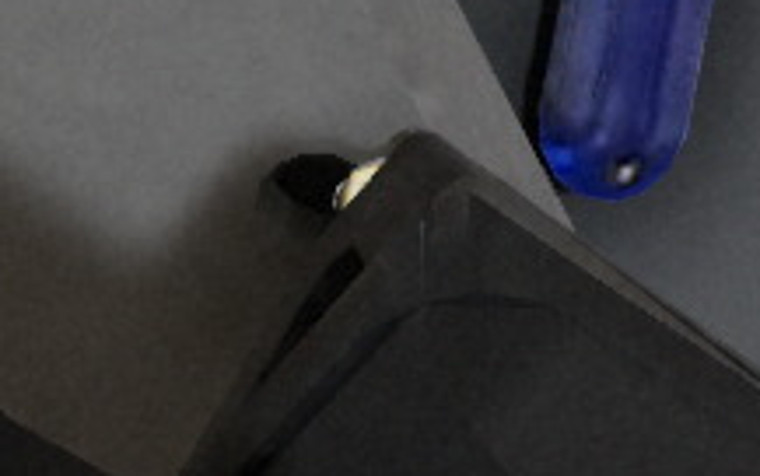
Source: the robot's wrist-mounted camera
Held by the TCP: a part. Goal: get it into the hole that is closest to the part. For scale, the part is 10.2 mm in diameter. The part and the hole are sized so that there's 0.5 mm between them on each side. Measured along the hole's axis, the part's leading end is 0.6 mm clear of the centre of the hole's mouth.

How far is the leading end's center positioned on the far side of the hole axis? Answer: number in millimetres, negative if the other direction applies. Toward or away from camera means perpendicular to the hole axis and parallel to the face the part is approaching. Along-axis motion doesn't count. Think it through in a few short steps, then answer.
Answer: Leading end at (393, 198), hole at (320, 209)
Gap along the axis ≈ 0.6 mm
Pushed straight in, it lands at (394, 194)
Its miss has a component of 27.1 px towards the camera
Scale that way ≈ 9.9 px/mm
Offset = 27.1 / 9.9 = 2.7 mm
So: -2.7

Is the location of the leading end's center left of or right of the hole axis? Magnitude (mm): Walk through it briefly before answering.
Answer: Leading end at (393, 198), hole at (320, 209)
Gap along the axis ≈ 0.6 mm
Pushed straight in, it lands at (394, 194)
Its miss has a component of 70.1 px right
Scale that way ≈ 11.85 px/mm
Offset = 70.1 / 11.85 = 5.9 mm
So: 5.9 mm right

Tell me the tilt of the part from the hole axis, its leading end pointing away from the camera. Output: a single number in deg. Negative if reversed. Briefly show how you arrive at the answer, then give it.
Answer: If it were straight, the part would be seen about 33° from end-on
It's seen about 35° from end-on
Its back end leans 35 - 33 = 2° away from the camera, so its leading end points towards the camera
So: -2
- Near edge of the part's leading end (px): (403, 148)
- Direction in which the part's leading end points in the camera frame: [0.00, -0.61, 0.80]
